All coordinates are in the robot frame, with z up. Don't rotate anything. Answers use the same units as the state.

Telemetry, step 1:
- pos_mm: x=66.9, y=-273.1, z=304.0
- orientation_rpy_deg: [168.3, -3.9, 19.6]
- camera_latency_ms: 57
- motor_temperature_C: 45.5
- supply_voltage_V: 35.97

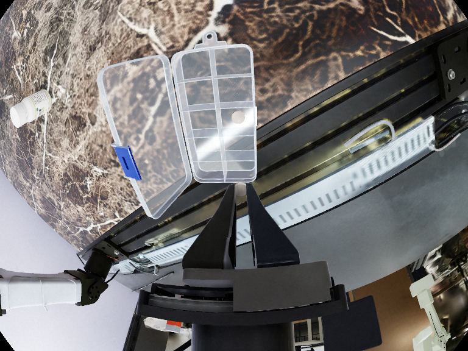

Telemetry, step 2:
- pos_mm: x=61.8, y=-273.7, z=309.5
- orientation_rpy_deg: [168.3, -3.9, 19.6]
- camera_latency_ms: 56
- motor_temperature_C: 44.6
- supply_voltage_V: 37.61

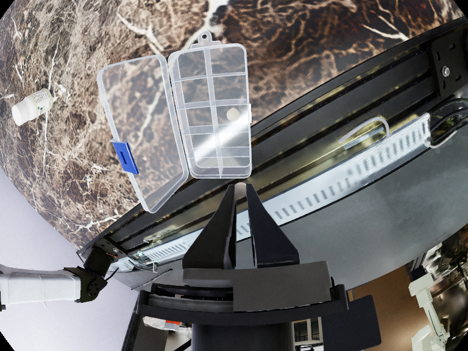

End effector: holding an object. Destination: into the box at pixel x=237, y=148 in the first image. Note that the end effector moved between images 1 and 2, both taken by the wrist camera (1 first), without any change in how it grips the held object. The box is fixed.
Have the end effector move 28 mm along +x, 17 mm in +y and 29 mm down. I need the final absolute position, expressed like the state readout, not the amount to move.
x=89.8, y=-256.7, z=280.5

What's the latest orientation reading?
[168.3, -3.9, 19.6]
